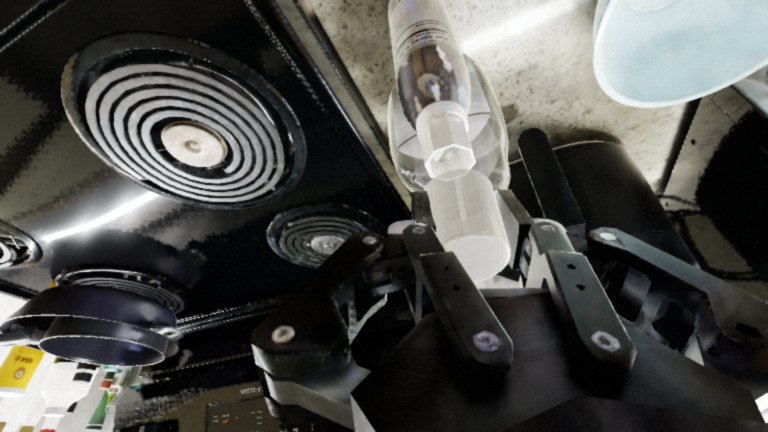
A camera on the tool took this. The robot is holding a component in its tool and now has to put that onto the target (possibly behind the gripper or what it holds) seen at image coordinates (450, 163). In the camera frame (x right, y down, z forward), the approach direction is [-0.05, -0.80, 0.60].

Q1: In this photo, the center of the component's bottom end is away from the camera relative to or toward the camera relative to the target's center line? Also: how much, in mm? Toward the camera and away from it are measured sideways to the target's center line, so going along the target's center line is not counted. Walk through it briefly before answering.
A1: Leading end at (457, 197), target at (450, 163)
Gap along the axis ≈ 33.2 mm
Pushed straight on, it lands at (446, 152)
Its miss has a component of 11.8 px toward the camera
Scale that way ≈ 1.23 px/mm
Offset = 11.8 / 1.23 = 9.6 mm
=> 9.6 mm toward

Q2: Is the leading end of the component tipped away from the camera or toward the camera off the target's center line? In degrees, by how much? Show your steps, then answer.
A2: Leading end at (457, 197)
30 mm back along its center line: (466, 241)
If it were straight, that would be at (468, 247)
The difference has a component of 5.5 px toward the camera
At about 1.14 px/mm, that's 5.5 / 1.14 = 4.8 mm
Its tail end leans asin(4.8 / 30) = 9° that way, so its leading end points away from the camera
=> 9° away

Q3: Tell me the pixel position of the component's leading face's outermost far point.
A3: (462, 221)

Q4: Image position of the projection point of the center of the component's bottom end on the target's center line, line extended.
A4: (460, 207)
